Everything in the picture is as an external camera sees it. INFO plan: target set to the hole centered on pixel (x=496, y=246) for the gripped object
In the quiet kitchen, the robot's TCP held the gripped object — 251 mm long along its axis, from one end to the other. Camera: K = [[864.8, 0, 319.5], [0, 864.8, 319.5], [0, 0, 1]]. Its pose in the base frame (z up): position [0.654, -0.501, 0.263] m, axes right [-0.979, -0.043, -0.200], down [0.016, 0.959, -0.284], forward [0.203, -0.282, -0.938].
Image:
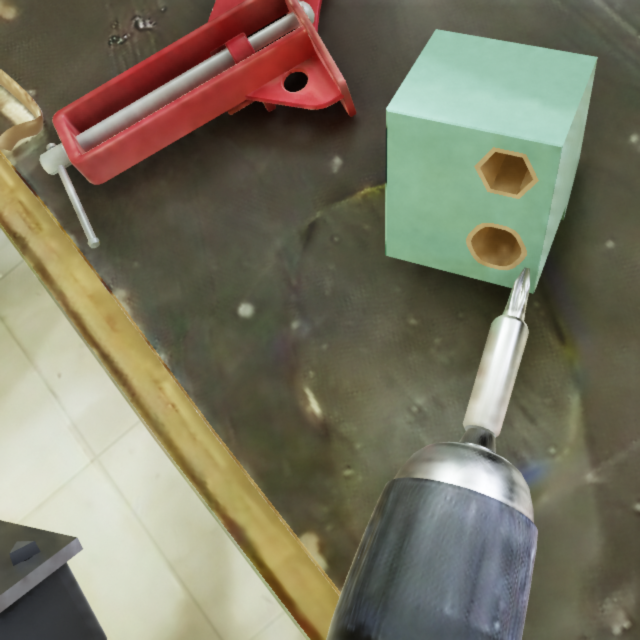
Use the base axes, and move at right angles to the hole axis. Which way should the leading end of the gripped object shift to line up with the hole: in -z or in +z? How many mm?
1.9 mm +z
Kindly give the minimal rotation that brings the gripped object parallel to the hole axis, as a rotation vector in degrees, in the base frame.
[13, -3, -3]
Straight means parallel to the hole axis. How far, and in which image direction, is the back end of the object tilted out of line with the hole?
4.7° to the right
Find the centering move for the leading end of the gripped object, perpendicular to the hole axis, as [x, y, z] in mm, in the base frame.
[8.9, -3.8, 1.9]
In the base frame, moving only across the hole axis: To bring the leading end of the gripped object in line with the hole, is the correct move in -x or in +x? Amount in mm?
8.9 mm +x
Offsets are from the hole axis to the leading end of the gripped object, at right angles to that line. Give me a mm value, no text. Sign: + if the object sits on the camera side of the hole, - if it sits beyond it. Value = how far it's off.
-0.8
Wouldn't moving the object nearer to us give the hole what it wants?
Yes
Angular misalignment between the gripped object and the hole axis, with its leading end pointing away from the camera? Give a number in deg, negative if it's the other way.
-12.7
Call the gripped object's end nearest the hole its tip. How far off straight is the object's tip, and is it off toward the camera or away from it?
12.7°, toward the camera
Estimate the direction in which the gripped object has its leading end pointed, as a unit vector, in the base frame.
[-0.25, -0.94, -0.22]
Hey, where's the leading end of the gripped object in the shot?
[527, 267]
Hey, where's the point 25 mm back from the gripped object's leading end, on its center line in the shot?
[505, 346]
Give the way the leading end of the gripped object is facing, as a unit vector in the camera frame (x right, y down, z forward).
[0.33, -0.85, 0.42]
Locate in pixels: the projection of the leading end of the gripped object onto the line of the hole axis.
[493, 253]
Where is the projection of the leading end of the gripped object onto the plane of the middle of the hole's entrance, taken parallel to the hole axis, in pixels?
[529, 261]
